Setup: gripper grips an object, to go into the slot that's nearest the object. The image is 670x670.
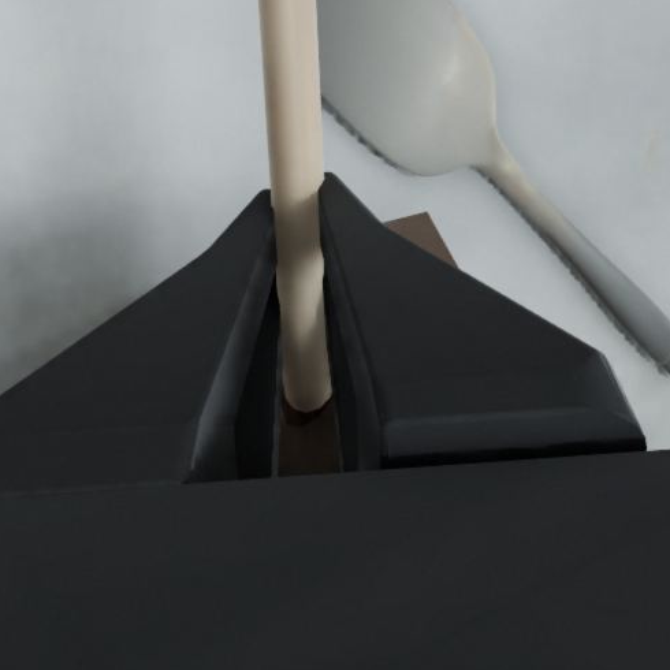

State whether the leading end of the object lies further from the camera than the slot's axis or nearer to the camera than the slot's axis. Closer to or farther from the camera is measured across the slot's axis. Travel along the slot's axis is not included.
Nearer

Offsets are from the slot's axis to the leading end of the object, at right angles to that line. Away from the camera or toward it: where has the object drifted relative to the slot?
Toward it

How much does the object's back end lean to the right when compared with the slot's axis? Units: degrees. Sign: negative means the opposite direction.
11

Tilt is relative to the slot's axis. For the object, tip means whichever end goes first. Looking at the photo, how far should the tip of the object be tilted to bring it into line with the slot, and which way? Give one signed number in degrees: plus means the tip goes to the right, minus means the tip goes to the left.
11°

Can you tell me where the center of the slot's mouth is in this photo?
(307, 379)

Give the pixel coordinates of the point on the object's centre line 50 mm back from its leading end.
(293, 121)

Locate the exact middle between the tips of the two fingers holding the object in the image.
(298, 210)

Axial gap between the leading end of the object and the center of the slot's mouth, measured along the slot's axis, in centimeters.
0.10 cm

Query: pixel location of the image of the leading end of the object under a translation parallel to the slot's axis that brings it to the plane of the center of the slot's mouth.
(310, 394)

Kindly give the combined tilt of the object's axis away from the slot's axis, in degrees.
11°
